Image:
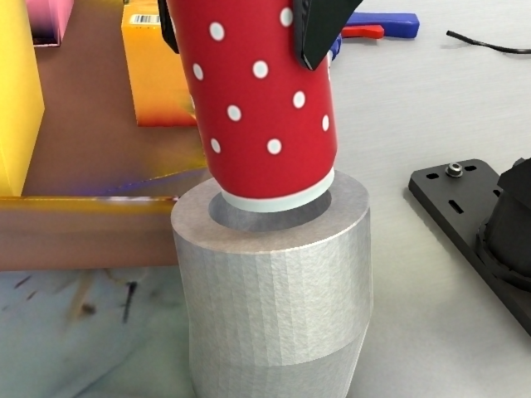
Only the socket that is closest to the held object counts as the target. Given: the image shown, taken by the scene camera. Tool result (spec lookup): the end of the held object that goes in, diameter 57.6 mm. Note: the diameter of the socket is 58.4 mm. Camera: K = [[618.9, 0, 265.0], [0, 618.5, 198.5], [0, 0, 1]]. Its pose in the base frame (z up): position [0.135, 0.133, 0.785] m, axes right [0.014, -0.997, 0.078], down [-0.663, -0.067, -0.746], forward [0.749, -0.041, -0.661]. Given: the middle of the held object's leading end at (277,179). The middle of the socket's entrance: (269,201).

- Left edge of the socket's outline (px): (207,207)
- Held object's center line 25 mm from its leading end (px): (268,130)
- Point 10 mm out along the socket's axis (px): (267,182)
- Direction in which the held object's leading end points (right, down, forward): [0.17, 0.83, 0.53]
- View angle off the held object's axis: 60°
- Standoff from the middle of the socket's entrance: 14 mm
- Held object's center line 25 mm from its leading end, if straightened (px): (272,127)
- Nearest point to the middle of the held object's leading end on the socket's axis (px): (266,174)
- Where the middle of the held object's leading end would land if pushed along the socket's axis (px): (280,207)
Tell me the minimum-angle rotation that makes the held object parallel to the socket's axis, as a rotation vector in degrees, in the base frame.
[4, 7, -2]
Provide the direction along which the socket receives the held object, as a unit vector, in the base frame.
[-0.27, -0.18, -0.95]
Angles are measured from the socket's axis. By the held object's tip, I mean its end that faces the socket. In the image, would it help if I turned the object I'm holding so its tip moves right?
No
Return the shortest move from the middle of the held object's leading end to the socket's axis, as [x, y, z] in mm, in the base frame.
[6.7, 4.7, -2.8]
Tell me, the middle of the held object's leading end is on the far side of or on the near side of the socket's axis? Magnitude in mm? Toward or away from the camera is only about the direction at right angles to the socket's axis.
7 mm to the near side
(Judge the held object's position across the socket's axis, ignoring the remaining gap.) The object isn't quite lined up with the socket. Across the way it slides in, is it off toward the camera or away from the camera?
toward
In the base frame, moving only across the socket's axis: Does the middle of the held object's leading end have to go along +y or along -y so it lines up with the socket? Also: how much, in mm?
5 mm +y
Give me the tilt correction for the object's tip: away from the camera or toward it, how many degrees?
Toward the camera, 7°
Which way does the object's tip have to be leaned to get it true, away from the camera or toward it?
Toward
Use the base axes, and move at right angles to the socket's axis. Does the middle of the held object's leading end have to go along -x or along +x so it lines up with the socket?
+x
